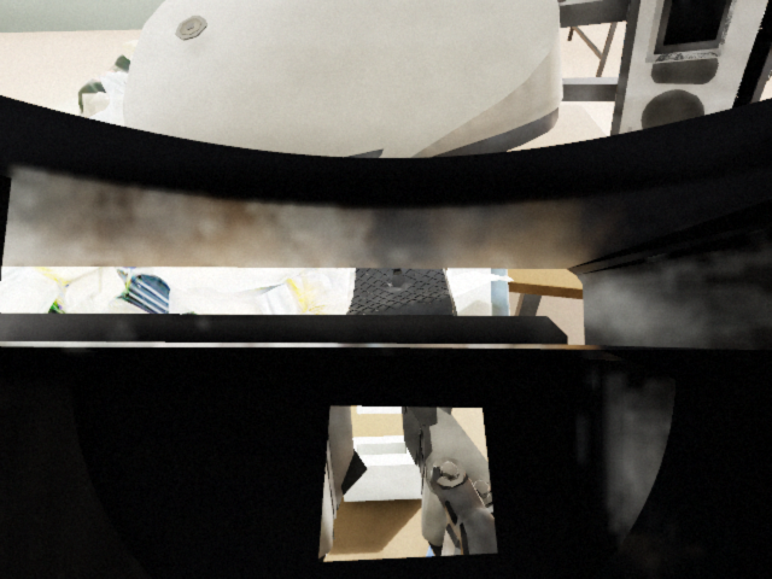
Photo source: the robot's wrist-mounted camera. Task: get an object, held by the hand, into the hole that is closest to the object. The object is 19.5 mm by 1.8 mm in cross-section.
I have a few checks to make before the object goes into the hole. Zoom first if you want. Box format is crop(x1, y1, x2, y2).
crop(320, 350, 450, 480)
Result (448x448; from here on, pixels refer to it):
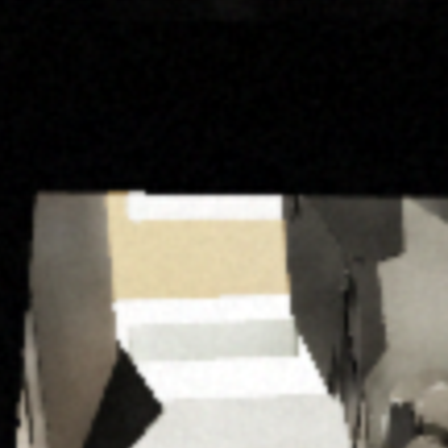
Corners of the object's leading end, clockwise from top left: (128, 211), (290, 208), (291, 219), (127, 221)
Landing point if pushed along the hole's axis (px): (214, 340)
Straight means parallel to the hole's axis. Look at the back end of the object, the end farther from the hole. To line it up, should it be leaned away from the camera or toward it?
Toward it
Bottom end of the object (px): (209, 215)
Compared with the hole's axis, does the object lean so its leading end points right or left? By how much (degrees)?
Left, 1°
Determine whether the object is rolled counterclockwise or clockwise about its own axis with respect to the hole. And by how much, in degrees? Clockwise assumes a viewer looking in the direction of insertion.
Clockwise, 1°
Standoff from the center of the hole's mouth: 30.3 mm
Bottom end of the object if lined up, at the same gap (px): (206, 214)
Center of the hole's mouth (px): (212, 340)
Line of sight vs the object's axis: 46°
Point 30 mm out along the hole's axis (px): (207, 216)
